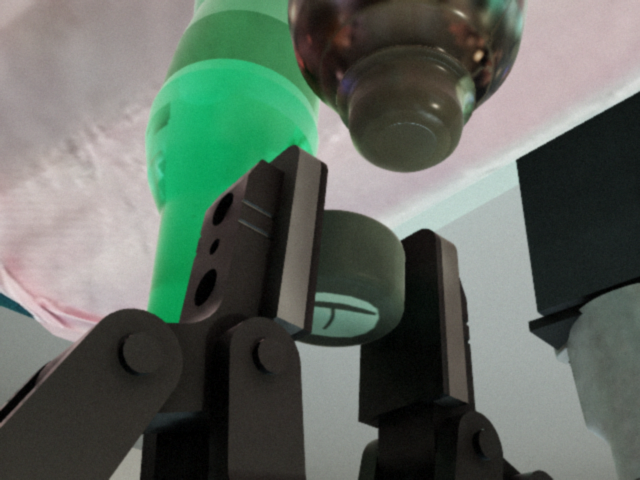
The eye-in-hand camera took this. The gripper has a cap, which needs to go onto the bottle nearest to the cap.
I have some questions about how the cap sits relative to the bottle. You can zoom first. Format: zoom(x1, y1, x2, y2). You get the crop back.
zoom(210, 80, 570, 440)
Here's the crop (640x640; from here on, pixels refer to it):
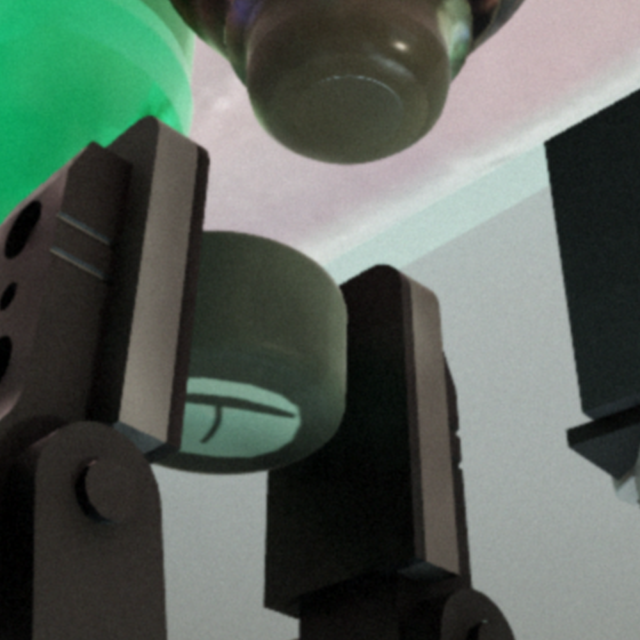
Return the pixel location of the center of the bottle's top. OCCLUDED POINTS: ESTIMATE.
[347, 116]
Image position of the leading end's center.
[221, 303]
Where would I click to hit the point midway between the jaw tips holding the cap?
[243, 286]
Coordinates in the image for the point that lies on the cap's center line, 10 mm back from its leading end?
[216, 378]
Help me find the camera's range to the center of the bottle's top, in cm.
14.6 cm
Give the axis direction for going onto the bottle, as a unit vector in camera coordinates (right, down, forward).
[0.08, -0.81, 0.59]
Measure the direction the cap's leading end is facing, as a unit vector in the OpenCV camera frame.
[0.06, -0.81, 0.59]
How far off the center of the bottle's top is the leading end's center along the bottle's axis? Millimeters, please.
27.6 mm
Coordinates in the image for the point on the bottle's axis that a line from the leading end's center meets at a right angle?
[347, 294]
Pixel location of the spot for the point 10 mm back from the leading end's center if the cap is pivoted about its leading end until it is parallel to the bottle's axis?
[215, 378]
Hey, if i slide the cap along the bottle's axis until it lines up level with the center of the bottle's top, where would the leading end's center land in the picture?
[234, 129]
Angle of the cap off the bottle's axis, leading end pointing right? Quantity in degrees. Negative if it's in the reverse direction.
-1
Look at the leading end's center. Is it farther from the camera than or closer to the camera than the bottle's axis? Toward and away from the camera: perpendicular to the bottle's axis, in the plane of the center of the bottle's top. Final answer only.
farther
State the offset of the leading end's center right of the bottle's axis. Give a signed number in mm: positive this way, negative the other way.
-14.3
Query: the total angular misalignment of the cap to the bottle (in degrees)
1
